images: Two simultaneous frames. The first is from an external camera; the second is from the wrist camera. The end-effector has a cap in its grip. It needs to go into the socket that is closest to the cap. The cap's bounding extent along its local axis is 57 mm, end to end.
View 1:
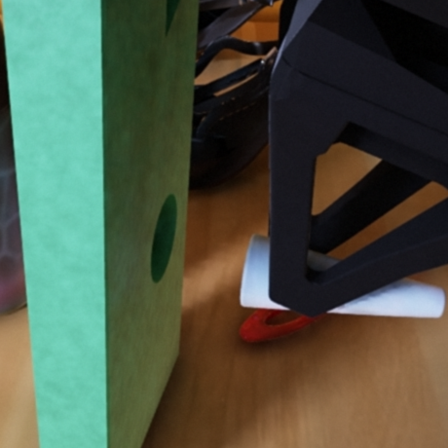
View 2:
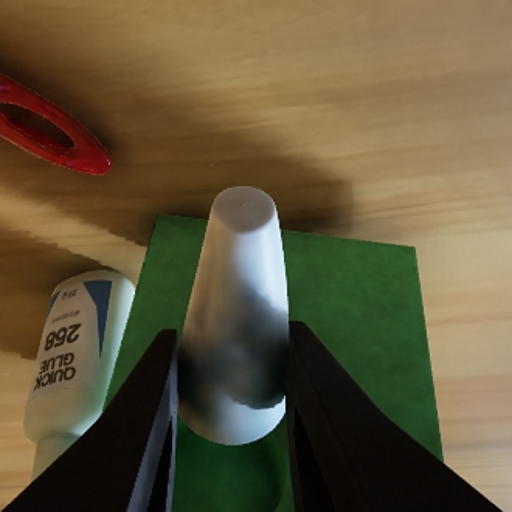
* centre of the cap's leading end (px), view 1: (246, 269)
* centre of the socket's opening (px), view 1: (164, 238)
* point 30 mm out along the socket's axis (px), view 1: (260, 255)
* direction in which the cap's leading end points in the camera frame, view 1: [-0.96, -0.15, 0.22]
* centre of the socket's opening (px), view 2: (220, 466)
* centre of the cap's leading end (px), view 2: (229, 389)
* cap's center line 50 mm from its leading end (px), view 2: (241, 235)
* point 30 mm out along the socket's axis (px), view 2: (225, 409)
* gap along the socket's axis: 26.4 mm
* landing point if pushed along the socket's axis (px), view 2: (224, 440)
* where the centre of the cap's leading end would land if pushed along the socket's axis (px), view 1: (163, 254)

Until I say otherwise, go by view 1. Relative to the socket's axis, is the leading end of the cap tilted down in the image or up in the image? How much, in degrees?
0 degrees

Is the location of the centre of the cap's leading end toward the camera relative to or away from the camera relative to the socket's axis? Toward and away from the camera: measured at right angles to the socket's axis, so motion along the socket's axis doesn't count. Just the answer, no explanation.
away

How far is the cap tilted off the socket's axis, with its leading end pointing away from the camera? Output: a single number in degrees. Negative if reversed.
0
